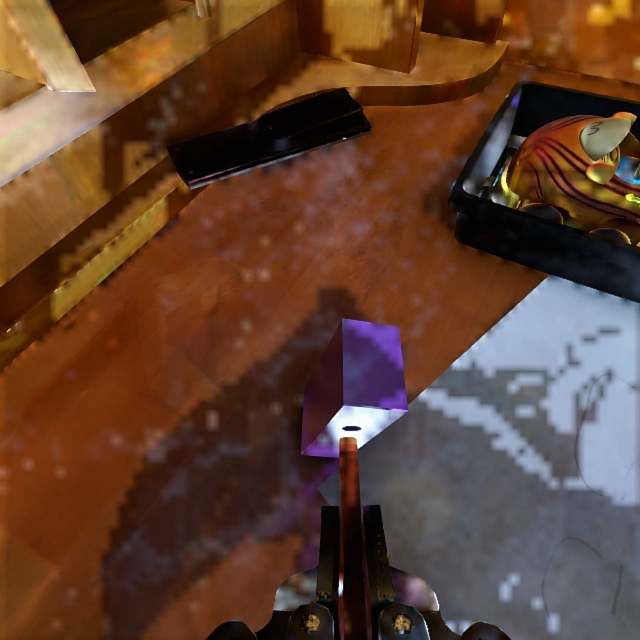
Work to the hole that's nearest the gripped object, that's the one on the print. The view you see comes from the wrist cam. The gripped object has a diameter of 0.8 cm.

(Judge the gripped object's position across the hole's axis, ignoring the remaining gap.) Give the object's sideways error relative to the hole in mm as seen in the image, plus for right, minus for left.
-2 mm
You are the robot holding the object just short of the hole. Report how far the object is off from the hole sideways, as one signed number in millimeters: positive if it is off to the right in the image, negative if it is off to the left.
-2 mm
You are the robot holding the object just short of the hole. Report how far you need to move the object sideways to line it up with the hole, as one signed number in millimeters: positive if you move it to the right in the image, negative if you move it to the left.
+2 mm
